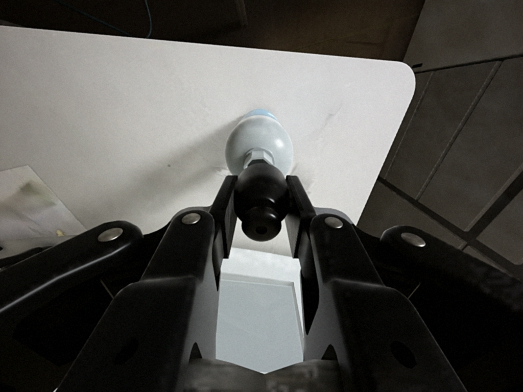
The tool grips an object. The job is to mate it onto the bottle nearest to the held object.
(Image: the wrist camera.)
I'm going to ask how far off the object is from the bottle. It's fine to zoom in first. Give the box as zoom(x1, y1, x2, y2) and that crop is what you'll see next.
zoom(190, 120, 320, 250)
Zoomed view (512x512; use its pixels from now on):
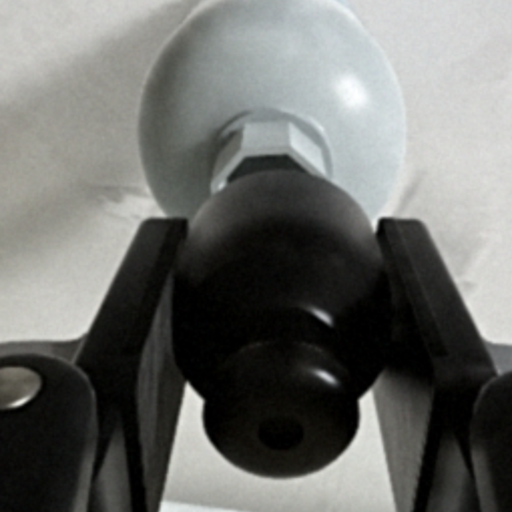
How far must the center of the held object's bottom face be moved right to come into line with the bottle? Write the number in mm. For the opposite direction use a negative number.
-1.9
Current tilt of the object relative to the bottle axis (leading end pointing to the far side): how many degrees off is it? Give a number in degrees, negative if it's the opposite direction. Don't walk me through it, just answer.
0
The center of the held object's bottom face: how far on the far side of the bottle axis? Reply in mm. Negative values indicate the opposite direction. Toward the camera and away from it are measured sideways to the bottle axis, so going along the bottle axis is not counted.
-3.1
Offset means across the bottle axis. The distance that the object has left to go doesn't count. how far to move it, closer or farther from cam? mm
farther, 3.1 mm
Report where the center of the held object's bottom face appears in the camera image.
[281, 258]
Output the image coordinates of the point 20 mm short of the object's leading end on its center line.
[281, 336]
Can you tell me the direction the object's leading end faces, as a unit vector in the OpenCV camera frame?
[0.00, -0.51, 0.86]
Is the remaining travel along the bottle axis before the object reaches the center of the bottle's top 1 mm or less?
No
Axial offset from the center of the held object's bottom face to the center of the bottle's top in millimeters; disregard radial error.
28.8 mm
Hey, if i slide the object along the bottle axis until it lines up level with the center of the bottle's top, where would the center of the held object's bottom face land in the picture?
[280, 187]
